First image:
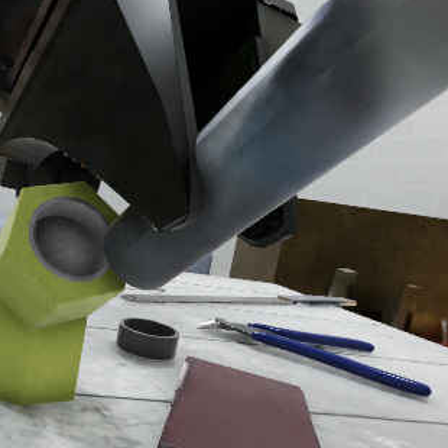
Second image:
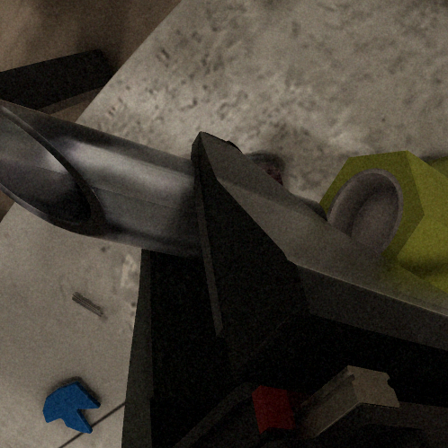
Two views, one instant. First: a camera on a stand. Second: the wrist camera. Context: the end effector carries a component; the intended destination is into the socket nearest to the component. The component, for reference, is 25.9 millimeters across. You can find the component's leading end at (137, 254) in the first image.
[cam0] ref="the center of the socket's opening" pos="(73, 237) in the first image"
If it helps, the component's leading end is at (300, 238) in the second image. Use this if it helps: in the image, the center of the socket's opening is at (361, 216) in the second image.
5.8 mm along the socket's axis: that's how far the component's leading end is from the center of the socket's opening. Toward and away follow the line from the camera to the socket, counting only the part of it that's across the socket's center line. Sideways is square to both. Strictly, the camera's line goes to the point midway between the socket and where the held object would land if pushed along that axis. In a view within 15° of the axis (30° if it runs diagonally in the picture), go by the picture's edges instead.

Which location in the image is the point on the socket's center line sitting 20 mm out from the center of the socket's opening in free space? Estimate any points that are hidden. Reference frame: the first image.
(98, 208)

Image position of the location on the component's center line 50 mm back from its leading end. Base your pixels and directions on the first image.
(250, 158)

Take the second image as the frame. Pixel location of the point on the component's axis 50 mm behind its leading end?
(158, 201)

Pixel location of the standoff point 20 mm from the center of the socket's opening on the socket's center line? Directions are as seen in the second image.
(314, 192)

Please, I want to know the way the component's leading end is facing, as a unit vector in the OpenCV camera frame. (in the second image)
[0.71, 0.21, 0.68]

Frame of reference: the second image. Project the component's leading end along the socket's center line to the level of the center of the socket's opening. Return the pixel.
(313, 244)

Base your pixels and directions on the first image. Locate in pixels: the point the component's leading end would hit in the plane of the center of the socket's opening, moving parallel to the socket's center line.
(129, 261)

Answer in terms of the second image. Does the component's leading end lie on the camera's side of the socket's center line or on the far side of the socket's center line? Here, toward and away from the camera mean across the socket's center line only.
Far side

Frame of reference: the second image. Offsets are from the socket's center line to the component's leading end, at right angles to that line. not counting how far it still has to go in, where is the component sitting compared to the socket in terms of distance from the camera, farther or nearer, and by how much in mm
farther, 15.4 mm

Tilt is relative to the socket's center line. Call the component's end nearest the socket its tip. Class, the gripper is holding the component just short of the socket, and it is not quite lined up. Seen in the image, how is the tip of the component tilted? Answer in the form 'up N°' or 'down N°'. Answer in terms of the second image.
up 6°

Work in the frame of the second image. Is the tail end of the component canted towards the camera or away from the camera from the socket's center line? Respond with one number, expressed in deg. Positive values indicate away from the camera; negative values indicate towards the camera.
-2

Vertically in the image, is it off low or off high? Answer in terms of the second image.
Low

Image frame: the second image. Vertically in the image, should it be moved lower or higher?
Higher

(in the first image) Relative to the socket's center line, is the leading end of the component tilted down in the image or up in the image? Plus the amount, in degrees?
0 deg
